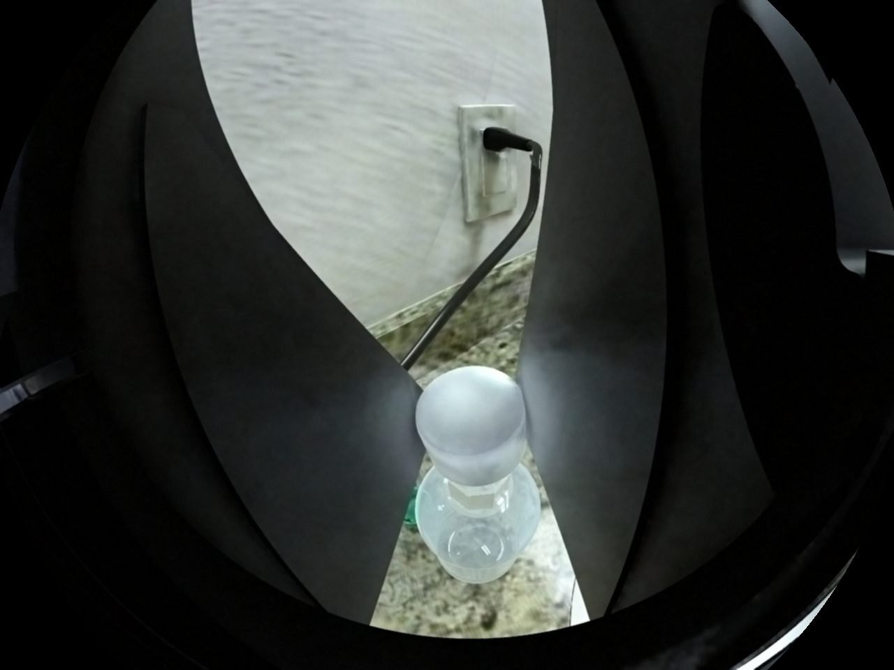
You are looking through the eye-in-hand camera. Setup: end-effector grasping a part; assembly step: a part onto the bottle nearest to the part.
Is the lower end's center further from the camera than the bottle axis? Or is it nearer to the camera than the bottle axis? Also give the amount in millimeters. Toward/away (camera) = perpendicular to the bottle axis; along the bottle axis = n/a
1.6 mm nearer
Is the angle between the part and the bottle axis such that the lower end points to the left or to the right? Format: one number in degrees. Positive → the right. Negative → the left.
6
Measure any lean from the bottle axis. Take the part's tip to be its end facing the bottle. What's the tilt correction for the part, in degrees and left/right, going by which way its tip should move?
6° left
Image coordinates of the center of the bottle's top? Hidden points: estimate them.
[477, 466]
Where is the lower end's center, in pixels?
[477, 441]
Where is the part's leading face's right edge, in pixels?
[526, 437]
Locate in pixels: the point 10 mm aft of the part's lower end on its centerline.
[473, 424]
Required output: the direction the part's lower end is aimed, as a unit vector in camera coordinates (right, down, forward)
[0.19, 0.74, 0.65]
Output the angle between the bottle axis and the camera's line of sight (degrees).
25
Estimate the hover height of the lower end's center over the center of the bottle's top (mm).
20.6
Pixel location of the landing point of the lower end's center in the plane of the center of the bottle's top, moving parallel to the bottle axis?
[477, 470]
